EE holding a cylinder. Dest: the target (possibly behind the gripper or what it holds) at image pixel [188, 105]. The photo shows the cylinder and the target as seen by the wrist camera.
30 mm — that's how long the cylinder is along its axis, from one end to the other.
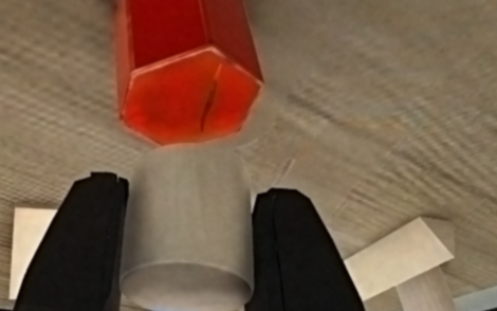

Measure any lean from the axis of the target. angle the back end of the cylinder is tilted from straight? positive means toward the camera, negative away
+3°

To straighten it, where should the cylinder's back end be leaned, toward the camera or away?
It should be leaned away from the camera.

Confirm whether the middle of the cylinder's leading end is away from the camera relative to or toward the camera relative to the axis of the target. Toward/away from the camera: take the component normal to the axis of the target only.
Toward

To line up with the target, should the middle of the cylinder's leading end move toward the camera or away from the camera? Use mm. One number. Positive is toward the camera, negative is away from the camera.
-2

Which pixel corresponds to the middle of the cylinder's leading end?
[189, 178]

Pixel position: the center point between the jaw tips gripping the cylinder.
[187, 209]

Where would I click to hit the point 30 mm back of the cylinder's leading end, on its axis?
[184, 292]

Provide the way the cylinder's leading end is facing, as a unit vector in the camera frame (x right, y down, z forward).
[0.12, -0.82, 0.56]

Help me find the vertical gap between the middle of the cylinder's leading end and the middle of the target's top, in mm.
25 mm

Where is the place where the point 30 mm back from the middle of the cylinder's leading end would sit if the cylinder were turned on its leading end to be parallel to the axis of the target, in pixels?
[204, 294]

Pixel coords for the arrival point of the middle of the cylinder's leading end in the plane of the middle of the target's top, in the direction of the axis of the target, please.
[178, 102]
